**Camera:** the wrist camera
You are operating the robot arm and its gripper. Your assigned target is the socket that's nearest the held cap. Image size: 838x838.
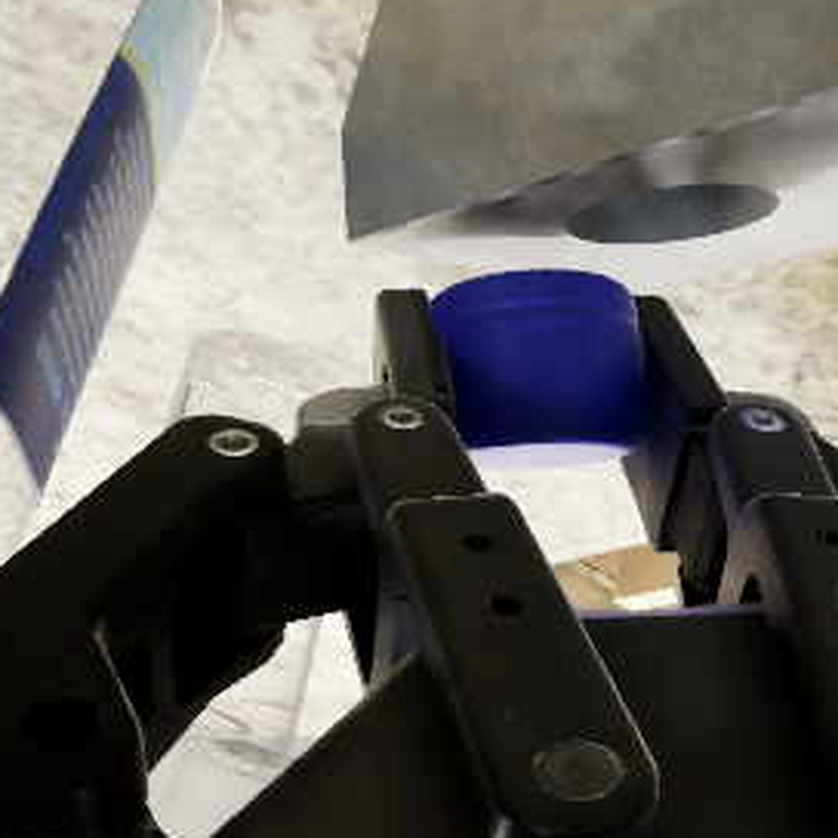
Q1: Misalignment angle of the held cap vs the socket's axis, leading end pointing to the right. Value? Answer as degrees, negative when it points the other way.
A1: 0.9
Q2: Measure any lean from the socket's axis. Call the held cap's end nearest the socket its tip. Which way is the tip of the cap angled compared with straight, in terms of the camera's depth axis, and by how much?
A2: Away from the camera, 5.1°
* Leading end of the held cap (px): (529, 297)
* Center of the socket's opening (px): (673, 216)
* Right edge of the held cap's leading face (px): (631, 287)
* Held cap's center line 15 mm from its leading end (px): (535, 399)
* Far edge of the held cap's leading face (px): (537, 322)
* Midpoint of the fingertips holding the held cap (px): (516, 353)
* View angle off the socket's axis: 75.6°
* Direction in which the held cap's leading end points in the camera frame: [-0.01, -0.95, 0.32]
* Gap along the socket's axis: 9.9 mm
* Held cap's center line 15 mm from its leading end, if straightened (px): (537, 400)
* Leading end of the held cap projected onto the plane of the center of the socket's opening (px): (523, 230)
